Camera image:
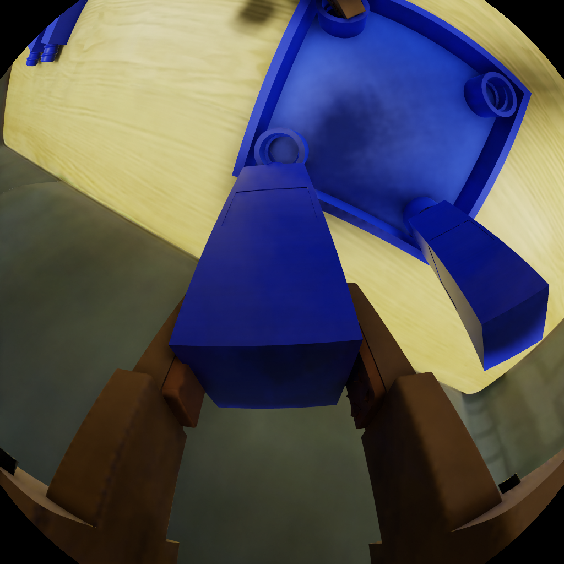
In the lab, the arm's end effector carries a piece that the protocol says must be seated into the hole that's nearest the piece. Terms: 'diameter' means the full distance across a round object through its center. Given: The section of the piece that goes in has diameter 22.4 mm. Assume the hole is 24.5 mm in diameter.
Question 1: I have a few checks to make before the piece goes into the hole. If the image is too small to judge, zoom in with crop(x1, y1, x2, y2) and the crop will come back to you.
crop(170, 100, 320, 250)
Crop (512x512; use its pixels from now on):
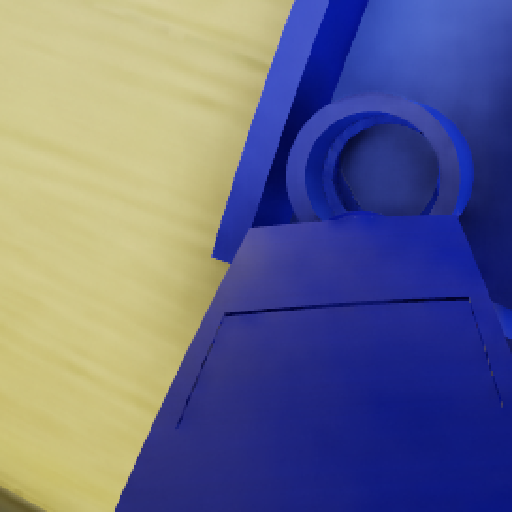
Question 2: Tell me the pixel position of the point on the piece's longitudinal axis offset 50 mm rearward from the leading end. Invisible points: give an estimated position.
[356, 382]
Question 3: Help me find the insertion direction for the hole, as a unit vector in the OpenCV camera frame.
[0.20, -0.54, 0.82]
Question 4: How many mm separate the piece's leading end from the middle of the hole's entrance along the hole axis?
Hard to tell when looking along the axis: probably 1 to 17 mm. A side view would settle it.
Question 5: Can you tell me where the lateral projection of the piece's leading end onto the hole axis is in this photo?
[365, 178]
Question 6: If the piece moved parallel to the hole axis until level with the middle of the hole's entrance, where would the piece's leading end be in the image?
[366, 259]
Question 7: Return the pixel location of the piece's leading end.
[360, 263]
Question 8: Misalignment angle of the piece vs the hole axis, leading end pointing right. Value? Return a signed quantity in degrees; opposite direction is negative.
-12
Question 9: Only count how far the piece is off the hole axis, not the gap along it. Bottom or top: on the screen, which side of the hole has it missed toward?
bottom
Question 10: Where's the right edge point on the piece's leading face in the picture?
[419, 261]
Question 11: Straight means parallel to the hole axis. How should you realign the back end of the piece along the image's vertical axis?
Tilt it up
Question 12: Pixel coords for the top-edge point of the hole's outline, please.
[371, 110]
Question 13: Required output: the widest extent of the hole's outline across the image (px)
136 px
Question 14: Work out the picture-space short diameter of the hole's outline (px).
131 px
